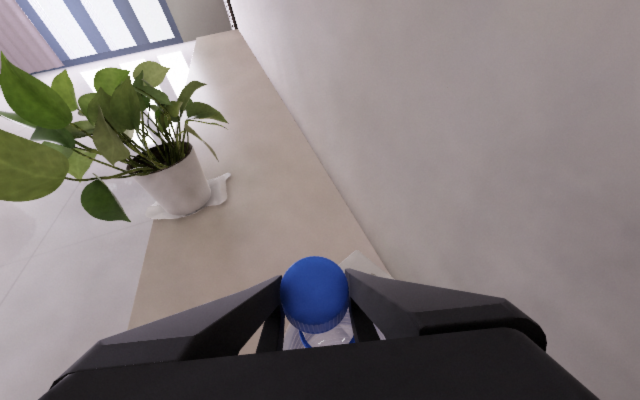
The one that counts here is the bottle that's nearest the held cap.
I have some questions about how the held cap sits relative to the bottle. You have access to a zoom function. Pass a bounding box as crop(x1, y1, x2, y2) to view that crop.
crop(250, 250, 370, 370)
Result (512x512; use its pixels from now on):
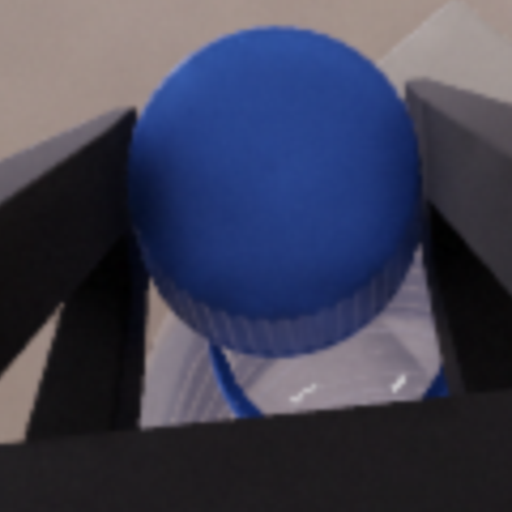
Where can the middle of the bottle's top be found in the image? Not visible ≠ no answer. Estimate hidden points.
x=324, y=270
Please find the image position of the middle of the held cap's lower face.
x=279, y=202
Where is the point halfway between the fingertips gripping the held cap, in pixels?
x=275, y=149
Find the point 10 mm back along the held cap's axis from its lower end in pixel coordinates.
x=274, y=167
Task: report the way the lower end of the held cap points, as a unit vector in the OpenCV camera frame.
[0.04, 0.64, 0.77]
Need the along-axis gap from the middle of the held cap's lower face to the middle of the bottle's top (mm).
7.0 mm
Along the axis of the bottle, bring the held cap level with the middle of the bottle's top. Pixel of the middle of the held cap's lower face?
x=288, y=232
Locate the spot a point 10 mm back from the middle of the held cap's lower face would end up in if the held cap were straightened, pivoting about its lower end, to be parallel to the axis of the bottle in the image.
x=265, y=155
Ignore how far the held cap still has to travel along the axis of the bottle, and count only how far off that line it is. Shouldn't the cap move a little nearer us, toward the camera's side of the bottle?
Yes
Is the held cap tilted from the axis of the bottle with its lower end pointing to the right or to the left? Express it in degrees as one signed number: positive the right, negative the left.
-3
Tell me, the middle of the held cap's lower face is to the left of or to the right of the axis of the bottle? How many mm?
Left, 2.5 mm
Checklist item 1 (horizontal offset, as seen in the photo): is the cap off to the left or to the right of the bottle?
Left
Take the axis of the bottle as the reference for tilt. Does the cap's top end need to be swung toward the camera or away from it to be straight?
The top end needs to be swung away from the camera.
